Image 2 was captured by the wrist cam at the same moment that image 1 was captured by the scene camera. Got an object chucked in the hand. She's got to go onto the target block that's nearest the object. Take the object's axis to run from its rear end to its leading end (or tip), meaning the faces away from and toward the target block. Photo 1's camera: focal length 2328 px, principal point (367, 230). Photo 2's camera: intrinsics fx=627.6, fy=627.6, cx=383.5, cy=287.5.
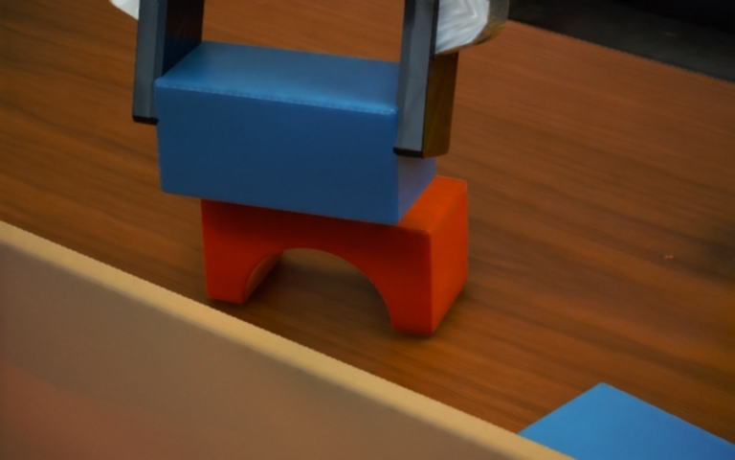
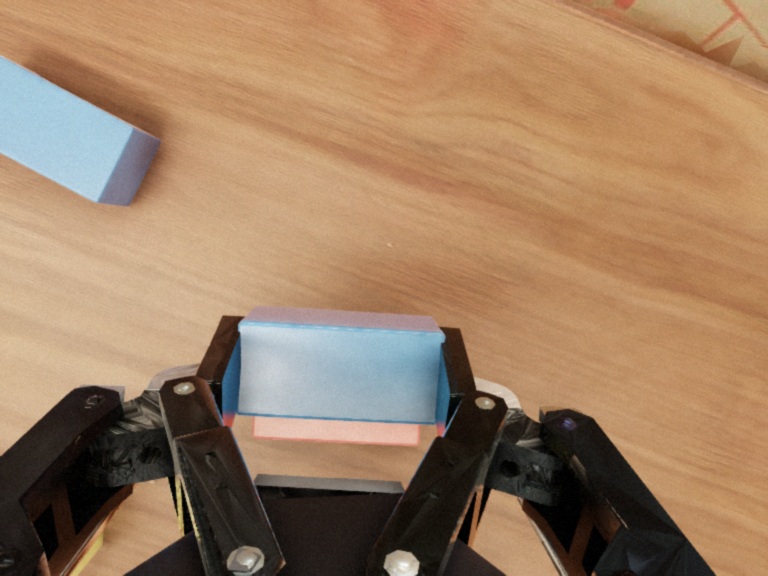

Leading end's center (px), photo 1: (298, 186)
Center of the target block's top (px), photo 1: (334, 187)
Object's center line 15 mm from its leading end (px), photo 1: (295, 127)
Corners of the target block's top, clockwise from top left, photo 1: (244, 145), (468, 178), (431, 232), (199, 195)
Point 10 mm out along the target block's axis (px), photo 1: (333, 150)
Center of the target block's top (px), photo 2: (337, 403)
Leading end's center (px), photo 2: (342, 351)
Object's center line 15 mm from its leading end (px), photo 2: (341, 362)
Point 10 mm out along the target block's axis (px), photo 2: (335, 411)
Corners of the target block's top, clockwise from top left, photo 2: (253, 359), (423, 366), (419, 446), (251, 440)
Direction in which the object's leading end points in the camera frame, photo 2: [-0.05, -0.12, 0.99]
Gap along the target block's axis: 10.3 mm
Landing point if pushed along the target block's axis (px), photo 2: (343, 345)
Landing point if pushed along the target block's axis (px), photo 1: (299, 224)

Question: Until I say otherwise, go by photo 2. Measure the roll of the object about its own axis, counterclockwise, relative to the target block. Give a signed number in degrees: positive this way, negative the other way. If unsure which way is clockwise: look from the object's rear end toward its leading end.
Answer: -1

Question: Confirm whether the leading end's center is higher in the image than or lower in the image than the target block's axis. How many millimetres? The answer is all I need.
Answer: 20.7 mm higher

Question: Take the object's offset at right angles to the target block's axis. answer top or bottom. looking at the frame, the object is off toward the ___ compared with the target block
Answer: top

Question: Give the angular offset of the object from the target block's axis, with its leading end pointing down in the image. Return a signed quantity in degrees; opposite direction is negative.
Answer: -2

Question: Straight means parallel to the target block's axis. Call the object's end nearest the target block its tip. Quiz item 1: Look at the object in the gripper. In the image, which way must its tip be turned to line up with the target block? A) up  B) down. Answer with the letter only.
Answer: B

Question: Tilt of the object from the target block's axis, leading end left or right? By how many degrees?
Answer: 1 degree left

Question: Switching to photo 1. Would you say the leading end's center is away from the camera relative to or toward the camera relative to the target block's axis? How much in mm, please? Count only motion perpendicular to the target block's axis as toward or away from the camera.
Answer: 18.9 mm toward

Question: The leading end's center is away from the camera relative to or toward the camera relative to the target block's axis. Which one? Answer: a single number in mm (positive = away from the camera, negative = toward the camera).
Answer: -18.9
